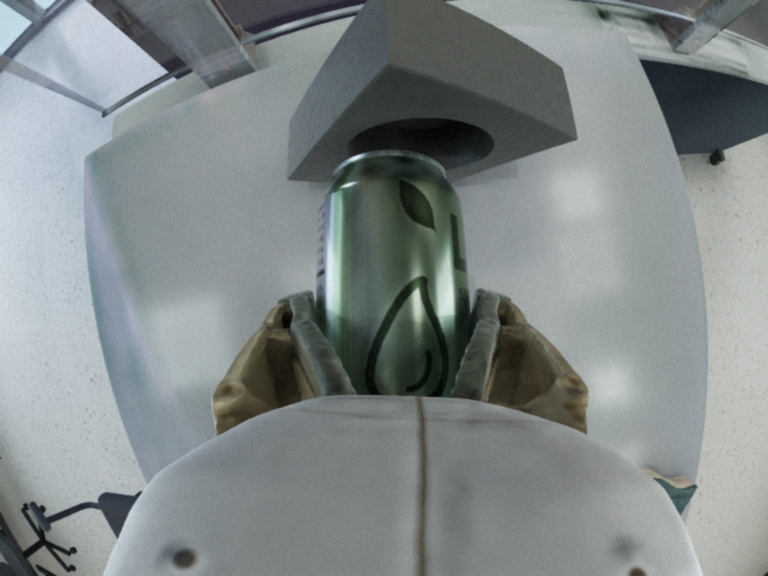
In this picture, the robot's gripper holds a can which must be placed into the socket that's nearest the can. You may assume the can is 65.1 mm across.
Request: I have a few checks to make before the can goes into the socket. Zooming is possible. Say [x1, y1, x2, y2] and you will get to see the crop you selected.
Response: [190, 20, 570, 400]
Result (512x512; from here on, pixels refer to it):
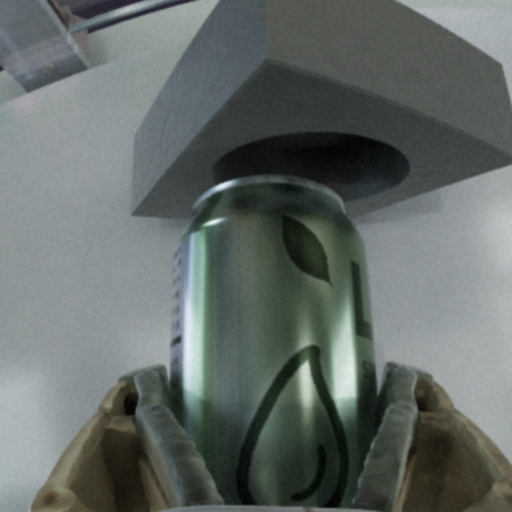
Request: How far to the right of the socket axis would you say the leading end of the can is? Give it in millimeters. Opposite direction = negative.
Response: -15.7
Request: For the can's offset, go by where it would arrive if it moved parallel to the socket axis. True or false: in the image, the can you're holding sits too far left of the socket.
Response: True
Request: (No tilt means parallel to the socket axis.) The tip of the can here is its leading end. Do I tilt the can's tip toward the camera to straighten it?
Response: Yes.
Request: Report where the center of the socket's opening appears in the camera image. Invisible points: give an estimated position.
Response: (311, 175)
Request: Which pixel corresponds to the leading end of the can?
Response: (268, 213)
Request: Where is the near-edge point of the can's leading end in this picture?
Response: (262, 173)
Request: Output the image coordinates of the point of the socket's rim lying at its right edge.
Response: (407, 175)
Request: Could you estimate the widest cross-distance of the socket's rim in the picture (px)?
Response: 198
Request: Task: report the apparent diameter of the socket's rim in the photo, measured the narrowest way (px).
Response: 72
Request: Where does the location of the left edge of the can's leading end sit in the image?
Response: (193, 218)
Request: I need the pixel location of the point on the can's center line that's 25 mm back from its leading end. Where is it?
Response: (270, 280)
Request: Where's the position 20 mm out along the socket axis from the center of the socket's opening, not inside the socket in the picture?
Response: (313, 227)
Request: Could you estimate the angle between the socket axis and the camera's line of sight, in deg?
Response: 69
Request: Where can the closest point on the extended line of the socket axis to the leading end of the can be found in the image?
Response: (313, 213)
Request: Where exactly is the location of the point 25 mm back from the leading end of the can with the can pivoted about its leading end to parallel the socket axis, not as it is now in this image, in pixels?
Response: (270, 283)
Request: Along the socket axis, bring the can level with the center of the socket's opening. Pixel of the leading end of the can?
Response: (267, 175)
